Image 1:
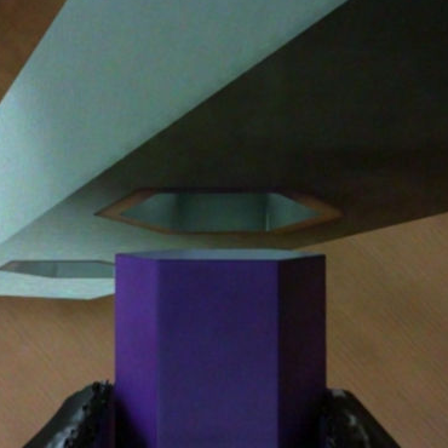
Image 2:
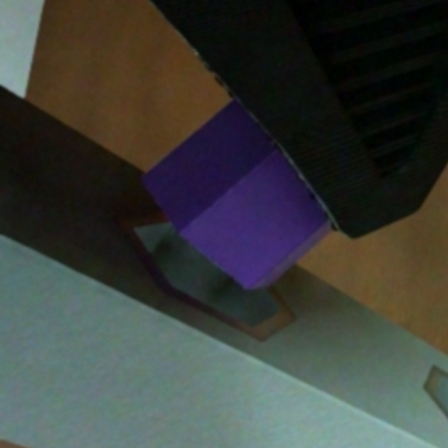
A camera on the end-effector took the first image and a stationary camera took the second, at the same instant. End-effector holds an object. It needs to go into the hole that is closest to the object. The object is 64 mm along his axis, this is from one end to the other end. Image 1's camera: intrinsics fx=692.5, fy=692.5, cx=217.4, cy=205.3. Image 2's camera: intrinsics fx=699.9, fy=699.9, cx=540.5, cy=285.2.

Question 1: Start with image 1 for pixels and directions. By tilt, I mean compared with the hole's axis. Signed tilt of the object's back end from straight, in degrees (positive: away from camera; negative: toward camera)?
+12°

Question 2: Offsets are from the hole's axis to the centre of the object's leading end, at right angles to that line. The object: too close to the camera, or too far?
Too close

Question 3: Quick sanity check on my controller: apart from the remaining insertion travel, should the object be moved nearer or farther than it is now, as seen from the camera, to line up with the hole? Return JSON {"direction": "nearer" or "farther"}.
{"direction": "farther"}
